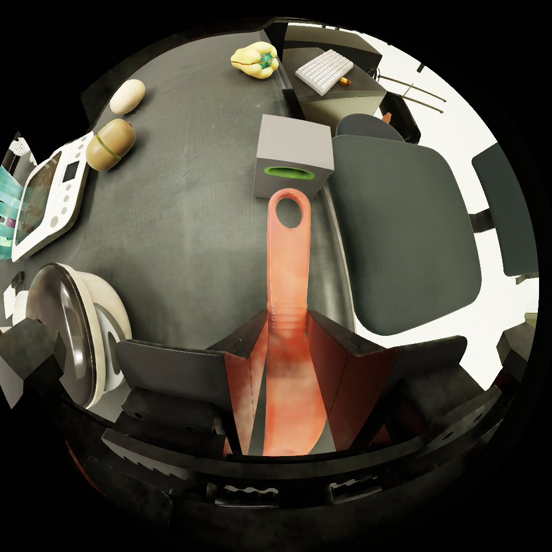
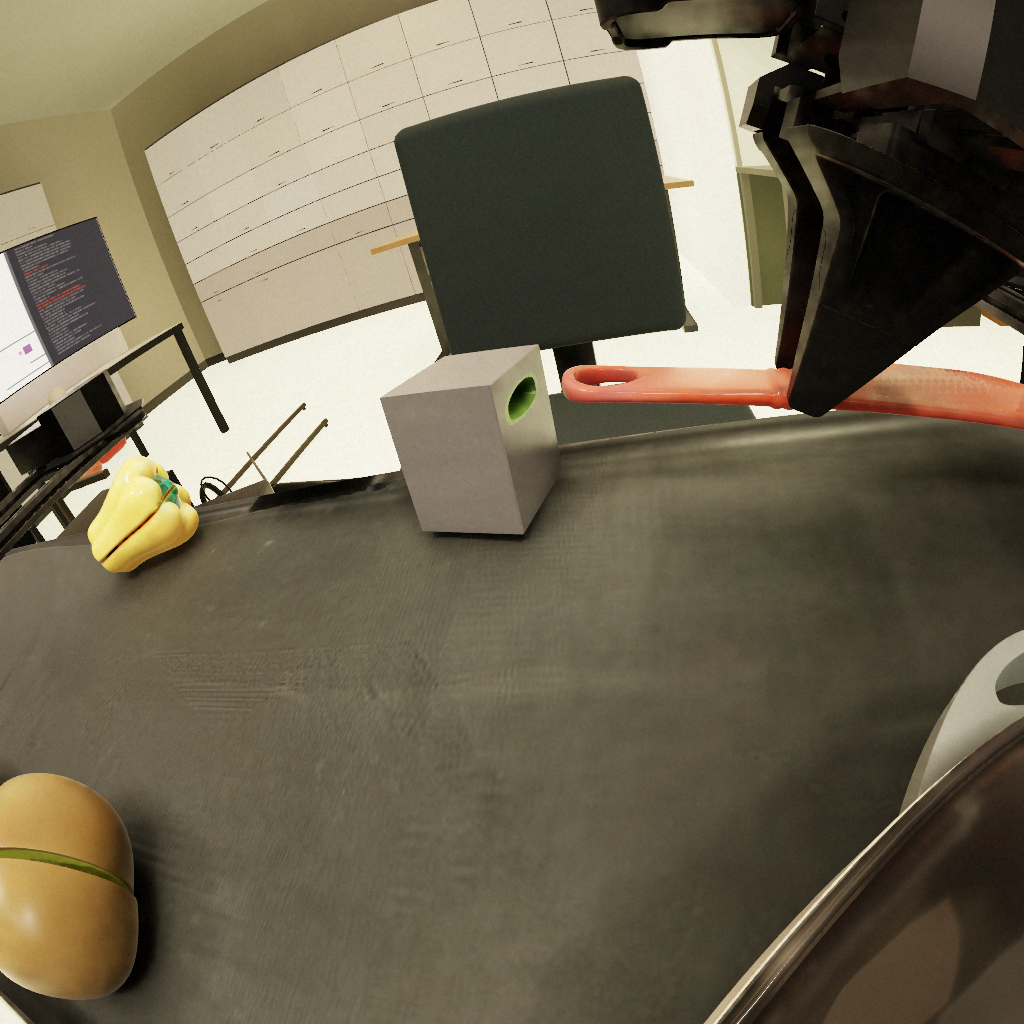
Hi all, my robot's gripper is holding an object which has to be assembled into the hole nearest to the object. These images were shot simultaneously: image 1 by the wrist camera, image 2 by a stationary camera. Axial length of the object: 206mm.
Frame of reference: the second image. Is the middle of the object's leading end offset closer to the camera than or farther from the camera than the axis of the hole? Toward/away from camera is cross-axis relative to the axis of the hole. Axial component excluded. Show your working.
The second image: leading end at (562, 383), hole at (522, 397)
The first image: leading end at (289, 189), hole at (289, 172)
Let g be the gap along the axis, d the offset away from the second image's camera, and s the offset downward in the second image
s ≈ -3.5 mm
In the second image it looks 12.9 mm out along the axis: 0.93 g + 0.38 d = 12.9
In the first image it looks 0.3 mm across the axis (right is positive): 0.88 d - 0.48 s = 0.3
Solving: g = 14.5 mm, d = -1.6 mm
Answer: Closer
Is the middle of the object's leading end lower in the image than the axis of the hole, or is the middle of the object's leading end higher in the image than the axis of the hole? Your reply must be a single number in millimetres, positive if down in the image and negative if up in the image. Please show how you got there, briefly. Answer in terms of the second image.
Leading end at (562, 383), hole at (522, 397)
Gap along the axis ≈ 14.6 mm
Pushed straight in, it lands at (519, 386)
Its miss has a component of 10.6 px up in the image
Scale that way ≈ 3.04 px/mm
Offset = 10.6 / 3.04 = 3.5 mm
Answer: -3.5
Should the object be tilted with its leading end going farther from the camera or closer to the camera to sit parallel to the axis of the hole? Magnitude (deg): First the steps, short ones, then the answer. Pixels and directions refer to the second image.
If it were straight, the object would be seen about 72° from end-on
It's seen about 77° from end-on
Its back end leans 77 - 72 = 5° farther from the camera, so its leading end points closer to the camera
Answer: Farther, 5°
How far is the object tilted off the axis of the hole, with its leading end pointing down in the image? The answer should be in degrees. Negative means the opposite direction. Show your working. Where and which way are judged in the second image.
Leading end at (562, 383)
50 mm back along its center line: (723, 382)
If it were straight, that would be at (723, 375)
The difference has a component of 7.6 px down in the image
At about 3.35 px/mm, that's 7.6 / 3.35 = 2.3 mm
Its back end leans asin(2.3 / 50) = 3° that way, so its leading end points up in the image
Answer: -3
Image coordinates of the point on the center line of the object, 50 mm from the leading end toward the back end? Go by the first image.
(290, 276)
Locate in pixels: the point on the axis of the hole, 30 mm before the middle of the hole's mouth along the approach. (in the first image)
(288, 216)
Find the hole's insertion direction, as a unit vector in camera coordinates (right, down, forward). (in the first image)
[0.06, -0.99, 0.09]
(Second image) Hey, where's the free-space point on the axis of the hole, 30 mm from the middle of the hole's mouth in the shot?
(612, 391)
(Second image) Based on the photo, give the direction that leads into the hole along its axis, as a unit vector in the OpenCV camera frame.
[-0.91, -0.01, 0.40]
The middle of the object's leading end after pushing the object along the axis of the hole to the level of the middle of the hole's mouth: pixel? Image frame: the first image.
(290, 169)
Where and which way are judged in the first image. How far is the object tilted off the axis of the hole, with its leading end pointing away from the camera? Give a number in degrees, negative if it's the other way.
-5
